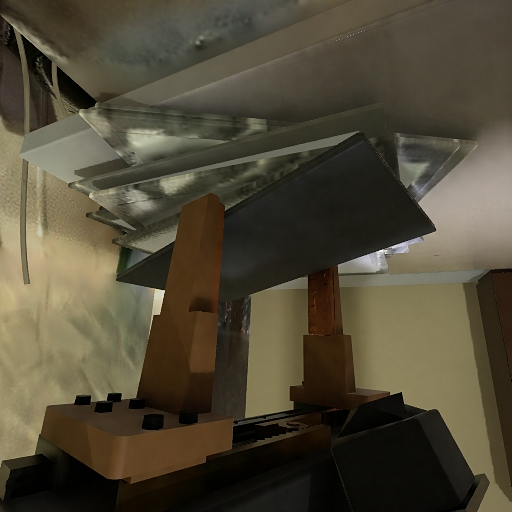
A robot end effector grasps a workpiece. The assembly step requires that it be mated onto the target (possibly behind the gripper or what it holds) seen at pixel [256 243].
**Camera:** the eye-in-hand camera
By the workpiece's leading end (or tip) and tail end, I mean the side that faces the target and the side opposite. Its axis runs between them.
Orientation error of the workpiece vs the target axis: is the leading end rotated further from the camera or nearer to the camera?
further

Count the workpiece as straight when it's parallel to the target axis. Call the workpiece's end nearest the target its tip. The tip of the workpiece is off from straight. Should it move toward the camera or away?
toward

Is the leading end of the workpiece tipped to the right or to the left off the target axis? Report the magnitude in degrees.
7° left

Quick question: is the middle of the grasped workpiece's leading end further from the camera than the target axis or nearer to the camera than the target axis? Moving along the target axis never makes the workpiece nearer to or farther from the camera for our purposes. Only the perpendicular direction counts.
nearer

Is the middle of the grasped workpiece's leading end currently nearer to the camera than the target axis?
yes

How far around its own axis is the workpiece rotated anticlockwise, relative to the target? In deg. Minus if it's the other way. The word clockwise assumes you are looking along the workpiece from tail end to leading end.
0
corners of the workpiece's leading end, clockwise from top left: (115, 274), (361, 129), (434, 224), (226, 298)
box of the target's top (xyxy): [110, 150, 423, 277]
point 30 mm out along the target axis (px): (254, 307)
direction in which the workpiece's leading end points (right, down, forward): [-0.09, -0.91, 0.40]
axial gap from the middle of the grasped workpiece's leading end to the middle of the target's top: 9.6 mm
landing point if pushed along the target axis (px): (264, 229)
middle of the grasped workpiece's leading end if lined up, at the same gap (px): (256, 263)
